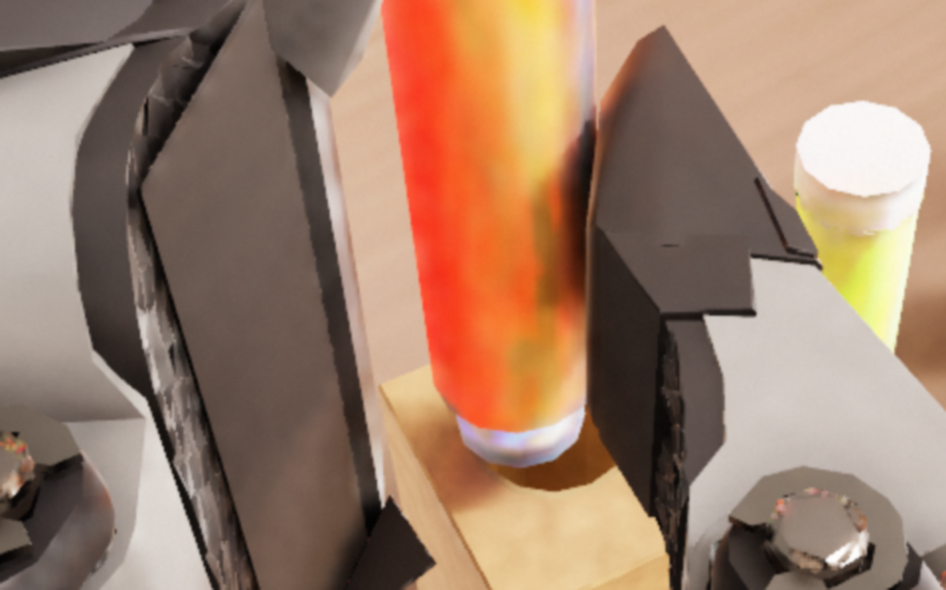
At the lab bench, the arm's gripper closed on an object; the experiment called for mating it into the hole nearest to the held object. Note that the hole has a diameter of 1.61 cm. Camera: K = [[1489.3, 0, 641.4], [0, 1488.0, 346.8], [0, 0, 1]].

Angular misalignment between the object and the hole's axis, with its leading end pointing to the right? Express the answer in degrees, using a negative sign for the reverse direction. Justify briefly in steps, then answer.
Leading end at x=520, y=417
30 mm back along its center line: x=502, y=178
If it were straight, that would be at x=506, y=202
The difference has a component of 2.9 px to the left
At about 12.68 px/mm, that's 2.9 / 12.68 = 0.2 mm
Its upper end leans asin(0.2 / 30) = 0° that way
So: 0

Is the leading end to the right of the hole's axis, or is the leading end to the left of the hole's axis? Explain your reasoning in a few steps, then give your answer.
Leading end at x=520, y=417, hole at x=553, y=422
Gap along the axis ≈ 5.7 mm
Pushed straight in, it lands at x=522, y=450
Its miss has a component of 31.7 px to the left
Scale that way ≈ 10.18 px/mm
Offset = 31.7 / 10.18 = 3.1 mm
So: left

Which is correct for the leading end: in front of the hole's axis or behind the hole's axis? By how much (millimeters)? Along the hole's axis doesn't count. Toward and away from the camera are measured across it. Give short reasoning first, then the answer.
Leading end at x=520, y=417, hole at x=553, y=422
Gap along the axis ≈ 5.7 mm
Pushed straight in, it lands at x=522, y=450
Its miss has a component of 25.9 px toward the viewer
Scale that way ≈ 8.47 px/mm
Offset = 25.9 / 8.47 = 3.1 mm
So: 3.1 mm in front

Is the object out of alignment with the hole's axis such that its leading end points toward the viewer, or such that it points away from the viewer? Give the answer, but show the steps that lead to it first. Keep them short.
If it were straight, the object would be seen about 34° from end-on
It's seen about 39° from end-on
Its upper end leans 39 - 34 = 5° away from the viewer, so its leading end points toward the viewer
So: toward

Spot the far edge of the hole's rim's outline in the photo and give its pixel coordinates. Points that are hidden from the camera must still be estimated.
x=549, y=357

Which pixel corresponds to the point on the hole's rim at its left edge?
x=471, y=426

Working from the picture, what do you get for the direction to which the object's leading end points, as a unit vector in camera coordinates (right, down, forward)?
[-0.01, 0.67, 0.74]

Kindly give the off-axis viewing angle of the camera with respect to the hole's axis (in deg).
34
